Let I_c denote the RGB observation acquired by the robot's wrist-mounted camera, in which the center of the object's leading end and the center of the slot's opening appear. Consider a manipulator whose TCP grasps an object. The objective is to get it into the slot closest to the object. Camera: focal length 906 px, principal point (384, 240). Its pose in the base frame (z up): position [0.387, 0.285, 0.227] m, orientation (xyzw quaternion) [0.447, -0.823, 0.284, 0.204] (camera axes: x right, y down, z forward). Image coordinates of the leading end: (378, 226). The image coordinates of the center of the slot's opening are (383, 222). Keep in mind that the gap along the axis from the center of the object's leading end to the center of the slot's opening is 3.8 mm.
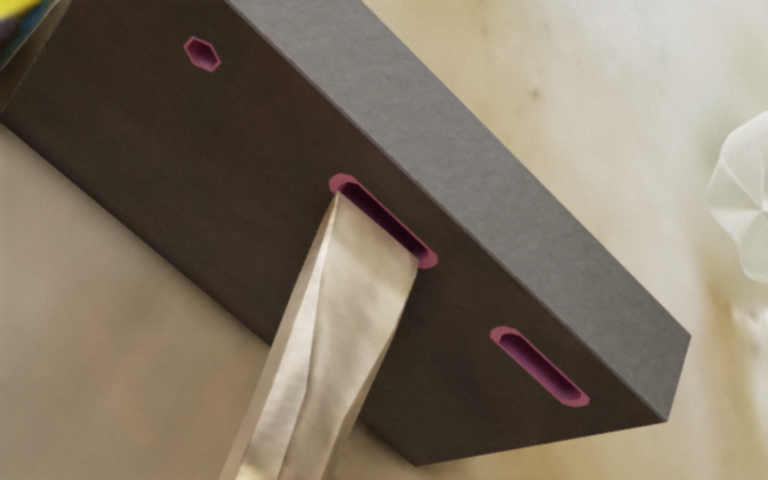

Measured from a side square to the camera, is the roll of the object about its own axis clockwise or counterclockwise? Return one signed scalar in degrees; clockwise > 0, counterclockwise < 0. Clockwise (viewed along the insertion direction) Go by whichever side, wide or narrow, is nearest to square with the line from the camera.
25
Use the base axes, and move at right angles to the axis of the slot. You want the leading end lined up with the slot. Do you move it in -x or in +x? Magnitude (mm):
-x, 1.4 mm
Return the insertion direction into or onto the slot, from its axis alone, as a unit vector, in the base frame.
[0.33, -0.94, 0.00]
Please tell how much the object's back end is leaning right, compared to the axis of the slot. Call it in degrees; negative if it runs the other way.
6
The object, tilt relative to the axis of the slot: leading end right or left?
Left
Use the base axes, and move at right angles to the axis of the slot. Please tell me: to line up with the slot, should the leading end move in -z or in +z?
-z
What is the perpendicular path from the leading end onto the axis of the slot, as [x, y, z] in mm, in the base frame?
[-1.4, -0.5, -2.6]
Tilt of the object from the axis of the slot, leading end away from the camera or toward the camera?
Away
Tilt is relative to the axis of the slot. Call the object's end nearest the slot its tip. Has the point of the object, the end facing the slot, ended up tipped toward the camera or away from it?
Away from it
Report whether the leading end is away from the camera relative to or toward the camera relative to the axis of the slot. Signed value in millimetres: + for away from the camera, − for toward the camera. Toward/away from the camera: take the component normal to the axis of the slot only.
-2.9
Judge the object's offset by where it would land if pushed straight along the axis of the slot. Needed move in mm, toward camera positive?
-2.9 mm
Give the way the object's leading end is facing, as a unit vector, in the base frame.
[0.36, -0.91, -0.22]
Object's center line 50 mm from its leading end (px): (304, 410)
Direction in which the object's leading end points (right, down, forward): [0.25, -0.64, 0.73]
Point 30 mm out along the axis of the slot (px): (320, 327)
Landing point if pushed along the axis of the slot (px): (385, 214)
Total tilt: 13 degrees
